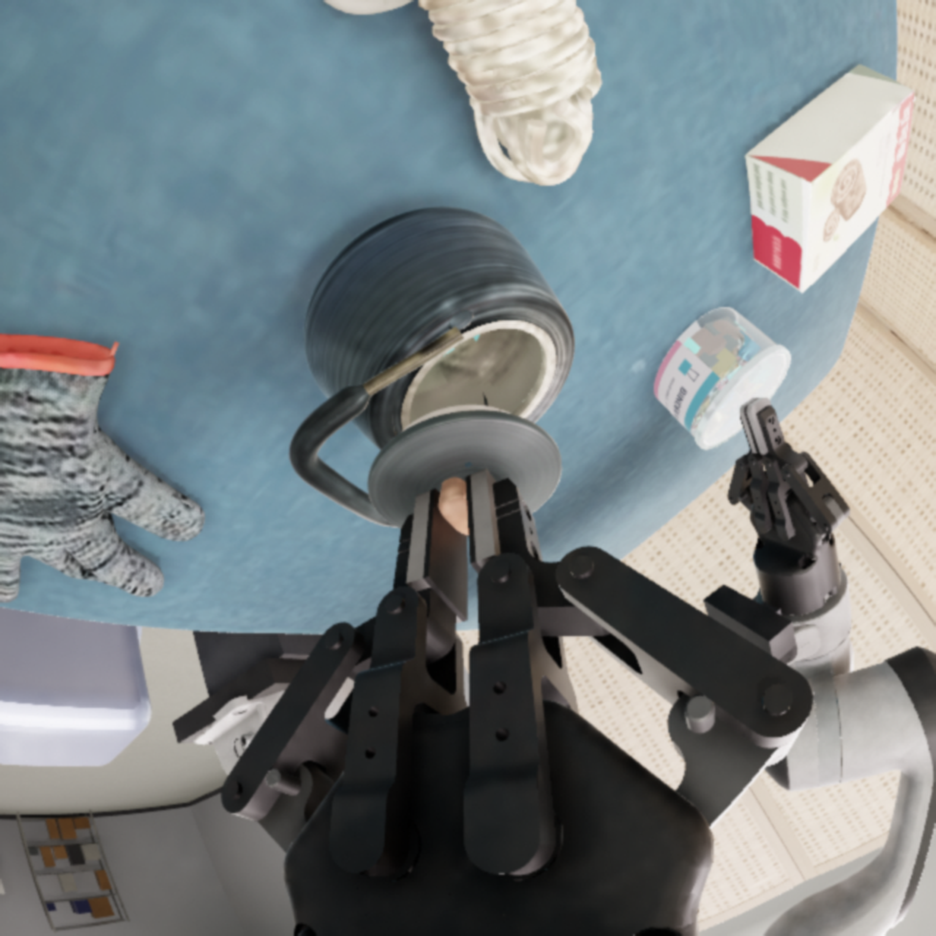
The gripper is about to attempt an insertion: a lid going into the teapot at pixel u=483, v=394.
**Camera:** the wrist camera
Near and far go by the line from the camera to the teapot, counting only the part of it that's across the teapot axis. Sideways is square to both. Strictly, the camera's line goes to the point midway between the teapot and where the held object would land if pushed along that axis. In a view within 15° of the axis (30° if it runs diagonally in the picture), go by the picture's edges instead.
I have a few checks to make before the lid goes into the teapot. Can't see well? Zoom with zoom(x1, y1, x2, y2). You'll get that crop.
zoom(220, 150, 620, 550)
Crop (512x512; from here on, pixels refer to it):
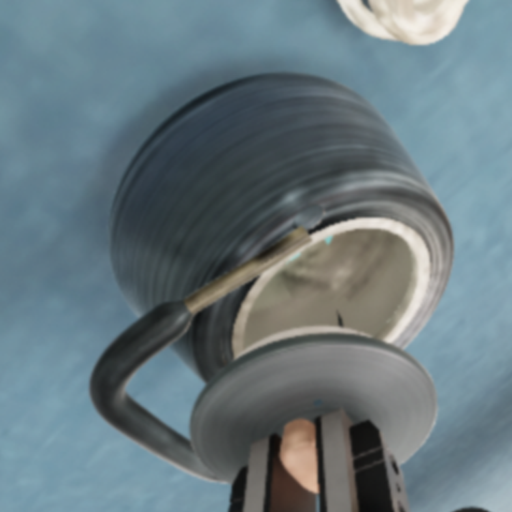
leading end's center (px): [309, 393]
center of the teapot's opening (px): [337, 313]
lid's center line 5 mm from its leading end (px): [312, 408]
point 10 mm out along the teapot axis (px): [356, 338]
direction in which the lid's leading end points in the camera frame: [-0.14, -0.77, 0.62]
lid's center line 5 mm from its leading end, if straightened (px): [318, 407]
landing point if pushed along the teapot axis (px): [286, 357]
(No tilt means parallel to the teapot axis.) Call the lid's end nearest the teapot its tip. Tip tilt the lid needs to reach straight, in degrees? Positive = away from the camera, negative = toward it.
-10.9°
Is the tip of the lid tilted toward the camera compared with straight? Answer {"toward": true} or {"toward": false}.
{"toward": false}
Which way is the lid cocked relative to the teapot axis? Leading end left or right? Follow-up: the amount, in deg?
right, 16.3°
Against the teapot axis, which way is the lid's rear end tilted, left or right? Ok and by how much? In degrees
left, 16.3°
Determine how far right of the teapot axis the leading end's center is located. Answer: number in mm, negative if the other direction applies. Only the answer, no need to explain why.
-17.8
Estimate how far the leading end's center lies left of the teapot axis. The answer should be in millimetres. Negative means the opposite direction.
17.8
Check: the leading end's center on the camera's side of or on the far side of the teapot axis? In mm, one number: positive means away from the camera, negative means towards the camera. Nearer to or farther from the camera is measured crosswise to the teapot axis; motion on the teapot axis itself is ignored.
3.4
